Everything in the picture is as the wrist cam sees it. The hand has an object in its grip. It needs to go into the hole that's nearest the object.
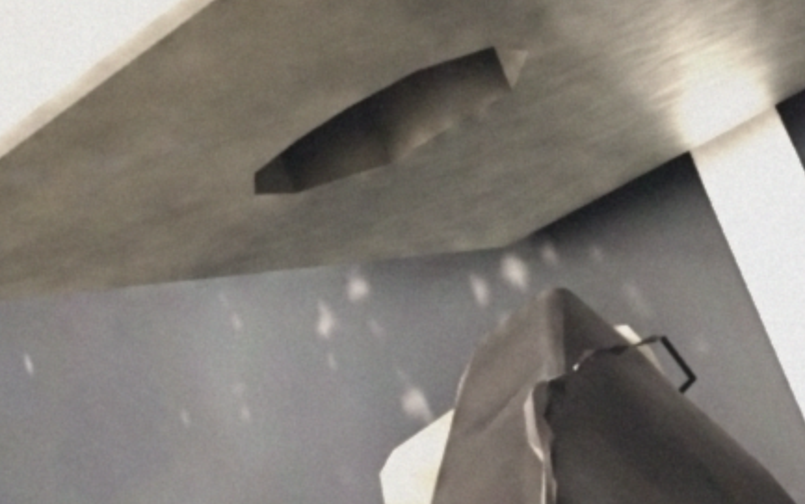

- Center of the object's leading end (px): (496, 391)
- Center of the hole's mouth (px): (390, 125)
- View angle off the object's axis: 77°
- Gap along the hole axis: 16.0 mm
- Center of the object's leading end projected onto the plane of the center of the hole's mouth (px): (389, 126)
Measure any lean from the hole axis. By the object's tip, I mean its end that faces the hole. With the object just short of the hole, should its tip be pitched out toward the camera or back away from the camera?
Out toward the camera
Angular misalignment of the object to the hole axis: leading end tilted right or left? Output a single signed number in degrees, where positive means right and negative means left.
-4
